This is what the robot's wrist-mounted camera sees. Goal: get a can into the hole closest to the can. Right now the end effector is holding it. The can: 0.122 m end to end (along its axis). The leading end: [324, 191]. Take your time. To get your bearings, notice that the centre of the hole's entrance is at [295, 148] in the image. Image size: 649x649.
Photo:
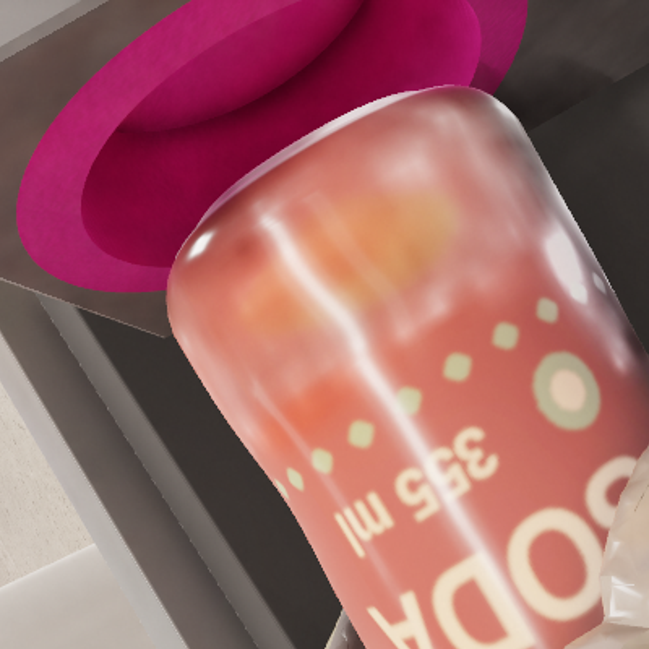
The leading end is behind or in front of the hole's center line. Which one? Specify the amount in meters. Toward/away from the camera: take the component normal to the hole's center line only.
behind, 0.0106 m
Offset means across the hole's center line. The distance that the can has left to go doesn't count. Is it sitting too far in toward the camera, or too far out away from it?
Too far out away from it
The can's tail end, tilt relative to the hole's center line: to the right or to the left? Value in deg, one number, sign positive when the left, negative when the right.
-1
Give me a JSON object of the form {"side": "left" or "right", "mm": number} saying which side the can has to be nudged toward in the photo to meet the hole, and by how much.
{"side": "left", "mm": 0.7}
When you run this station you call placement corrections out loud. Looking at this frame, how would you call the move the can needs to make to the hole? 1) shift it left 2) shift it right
1
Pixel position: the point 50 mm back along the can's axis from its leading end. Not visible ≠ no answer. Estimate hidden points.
[478, 446]
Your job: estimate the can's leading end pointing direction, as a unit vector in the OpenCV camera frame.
[-0.52, -0.85, 0.08]
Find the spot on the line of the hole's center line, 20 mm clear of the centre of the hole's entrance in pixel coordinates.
[358, 258]
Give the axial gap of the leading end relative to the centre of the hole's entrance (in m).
0.0041 m
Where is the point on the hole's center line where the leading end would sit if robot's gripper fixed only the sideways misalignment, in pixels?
[308, 170]
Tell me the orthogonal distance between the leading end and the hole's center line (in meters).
0.0106 m
